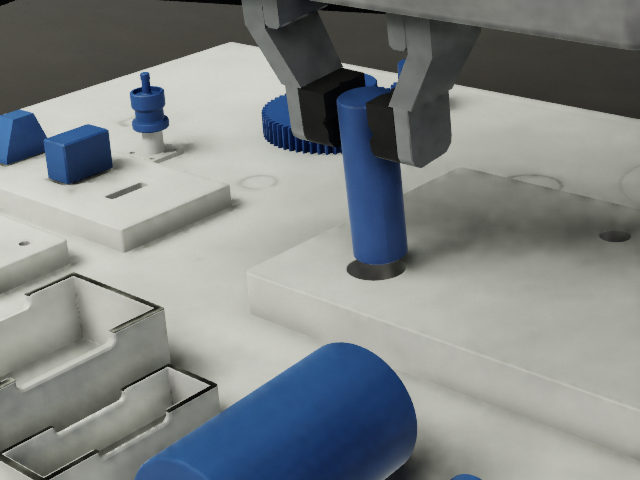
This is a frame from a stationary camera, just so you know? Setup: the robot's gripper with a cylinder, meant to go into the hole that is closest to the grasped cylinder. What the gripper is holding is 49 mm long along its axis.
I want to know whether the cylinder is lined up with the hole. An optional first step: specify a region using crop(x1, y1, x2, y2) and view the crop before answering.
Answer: crop(220, 50, 490, 320)
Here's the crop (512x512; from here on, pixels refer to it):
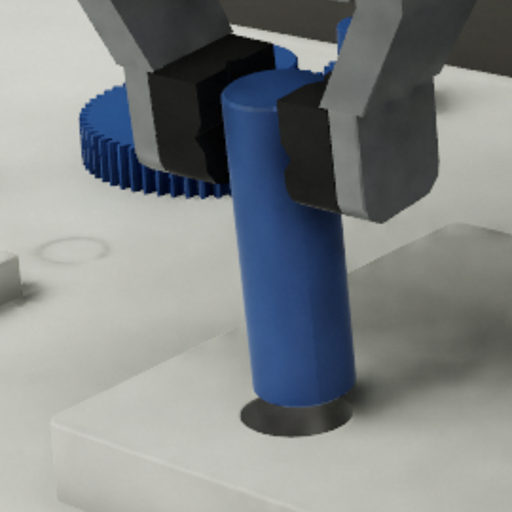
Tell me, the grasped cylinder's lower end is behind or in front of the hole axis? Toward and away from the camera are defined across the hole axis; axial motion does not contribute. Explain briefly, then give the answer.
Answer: Bottom at (304, 383), hole at (296, 411)
Gap along the axis ≈ 3.6 mm
Pushed straight in, it lands at (305, 404)
Its miss has a component of 6.5 px away from the viewer
Scale that way ≈ 2.71 px/mm
Offset = 6.5 / 2.71 = 2.4 mm
Final answer: Behind
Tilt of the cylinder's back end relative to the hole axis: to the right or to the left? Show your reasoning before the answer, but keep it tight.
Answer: Bottom at (304, 383)
30 mm back along its center line: (286, 206)
If it were straight, that would be at (296, 200)
The difference has a component of 10.4 px to the left
At about 6.72 px/mm, that's 10.4 / 6.72 = 1.5 mm
Its back end leans asin(1.5 / 30) = 3° that way, so its bottom points to the right
Final answer: Left
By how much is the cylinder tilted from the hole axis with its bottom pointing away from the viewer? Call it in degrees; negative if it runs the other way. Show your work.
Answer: Bottom at (304, 383)
30 mm back along its center line: (286, 206)
If it were straight, that would be at (296, 200)
The difference has a component of 4.7 px toward the viewer
At about 2.29 px/mm, that's 4.7 / 2.29 = 2.1 mm
Its back end leans asin(2.1 / 30) = 4° that way, so its bottom points away from the viewer
Final answer: 4
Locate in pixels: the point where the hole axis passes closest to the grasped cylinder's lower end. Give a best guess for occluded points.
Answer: (295, 390)
